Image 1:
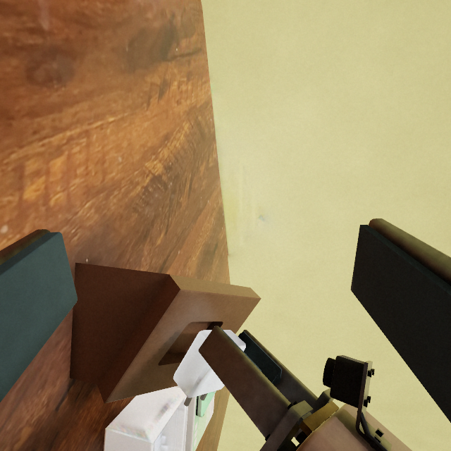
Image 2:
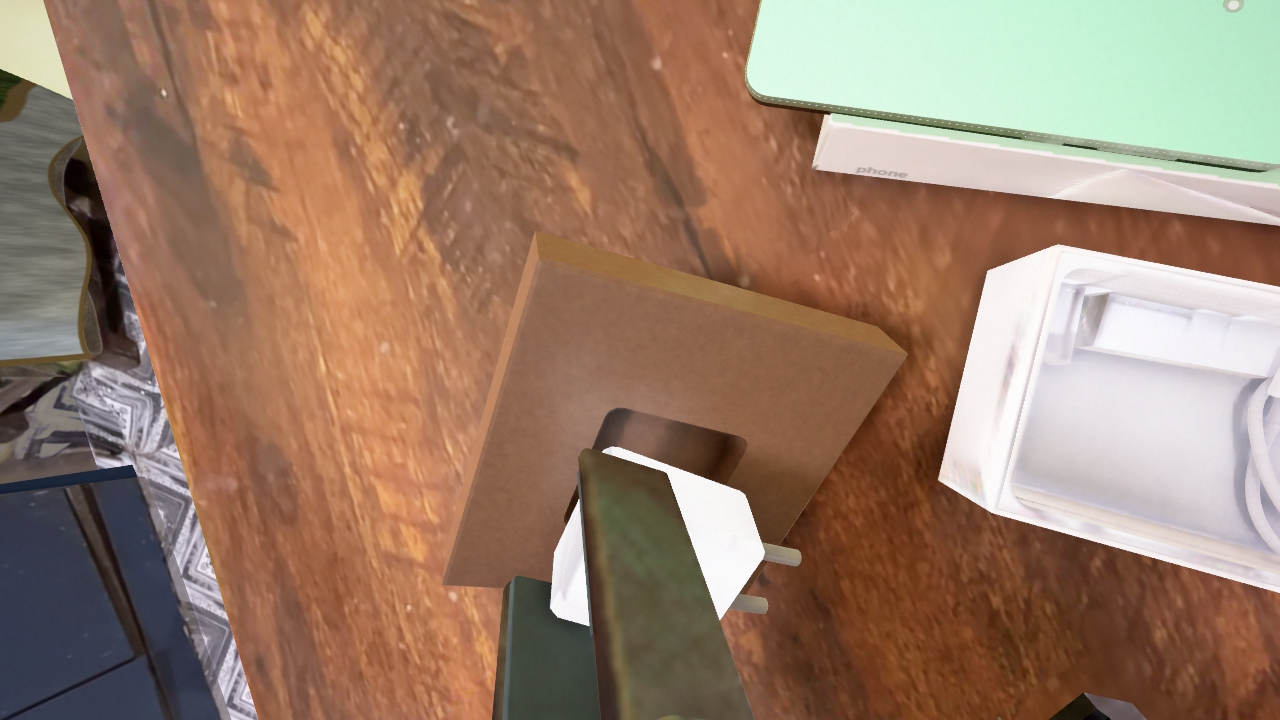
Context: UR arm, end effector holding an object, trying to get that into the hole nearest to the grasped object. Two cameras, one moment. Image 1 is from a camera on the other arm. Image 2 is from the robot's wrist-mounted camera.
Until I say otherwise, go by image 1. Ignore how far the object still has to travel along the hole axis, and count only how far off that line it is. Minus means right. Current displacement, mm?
-2.5 mm
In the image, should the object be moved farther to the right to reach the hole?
No
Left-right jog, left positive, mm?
2.5 mm
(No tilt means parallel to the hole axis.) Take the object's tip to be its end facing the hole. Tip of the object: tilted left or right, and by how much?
Left by 8°
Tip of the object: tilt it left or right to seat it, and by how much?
Right by 8°
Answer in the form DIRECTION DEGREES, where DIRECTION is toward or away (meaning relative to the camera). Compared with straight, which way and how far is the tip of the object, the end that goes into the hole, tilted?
away 4
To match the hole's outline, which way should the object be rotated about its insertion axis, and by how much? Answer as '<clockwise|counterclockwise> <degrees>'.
counterclockwise 2
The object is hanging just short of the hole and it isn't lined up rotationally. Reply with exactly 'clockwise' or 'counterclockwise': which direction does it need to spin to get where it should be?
counterclockwise
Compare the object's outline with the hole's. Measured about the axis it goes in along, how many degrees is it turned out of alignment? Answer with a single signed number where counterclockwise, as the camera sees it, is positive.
-2 degrees
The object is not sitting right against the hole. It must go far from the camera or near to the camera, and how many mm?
Far from the camera, by 4.6 mm.
